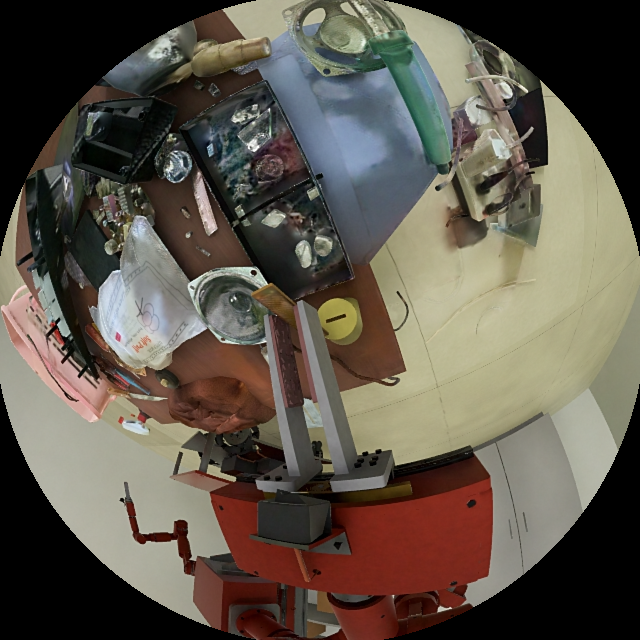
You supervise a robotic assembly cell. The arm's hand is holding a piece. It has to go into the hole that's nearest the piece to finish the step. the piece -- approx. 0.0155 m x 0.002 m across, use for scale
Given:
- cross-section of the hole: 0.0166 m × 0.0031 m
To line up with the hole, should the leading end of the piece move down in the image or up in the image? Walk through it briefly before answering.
Leading end at [320, 337], hole at [335, 318]
Gap along the axis ≈ 3.5 mm
Pushed straight in, it lands at [321, 338]
Its miss has a component of 18.7 px down in the image
Scale that way ≈ 1.26 px/mm
Offset = 18.7 / 1.26 = 14.8 mm
Answer: up
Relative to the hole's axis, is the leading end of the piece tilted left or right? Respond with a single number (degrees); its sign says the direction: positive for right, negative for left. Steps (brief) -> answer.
Leading end at [320, 337]
50 mm back along its center line: [284, 309]
If it were straight, that would be at [292, 321]
The difference has a component of 9.1 px left
At about 1.57 px/mm, that's 9.1 / 1.57 = 5.8 mm
Its tail end leans asin(5.8 / 50) = 7° that way, so its leading end points right
Answer: 7
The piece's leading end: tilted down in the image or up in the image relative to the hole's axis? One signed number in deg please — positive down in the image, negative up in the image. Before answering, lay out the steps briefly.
Leading end at [320, 337]
50 mm back along its center line: [284, 309]
If it were straight, that would be at [292, 321]
The difference has a component of 14.3 px up in the image
At about 1.68 px/mm, that's 14.3 / 1.68 = 8.5 mm
Its tail end leans asin(8.5 / 50) = 10° that way, so its leading end points down in the image
Answer: 10
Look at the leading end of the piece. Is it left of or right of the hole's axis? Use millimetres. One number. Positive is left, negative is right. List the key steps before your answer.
Leading end at [320, 337], hole at [335, 318]
Gap along the axis ≈ 3.5 mm
Pushed straight in, it lands at [321, 338]
Its miss has a component of 14.2 px left
Scale that way ≈ 1.24 px/mm
Offset = 14.2 / 1.24 = 11.5 mm
Answer: 11.5
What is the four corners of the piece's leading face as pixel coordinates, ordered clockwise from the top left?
[311, 339], [329, 333], [329, 335], [311, 341]
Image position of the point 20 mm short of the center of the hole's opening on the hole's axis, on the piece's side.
[328, 311]
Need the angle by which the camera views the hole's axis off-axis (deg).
21°
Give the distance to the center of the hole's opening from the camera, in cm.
17.5 cm
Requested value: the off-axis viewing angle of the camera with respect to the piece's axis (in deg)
32°
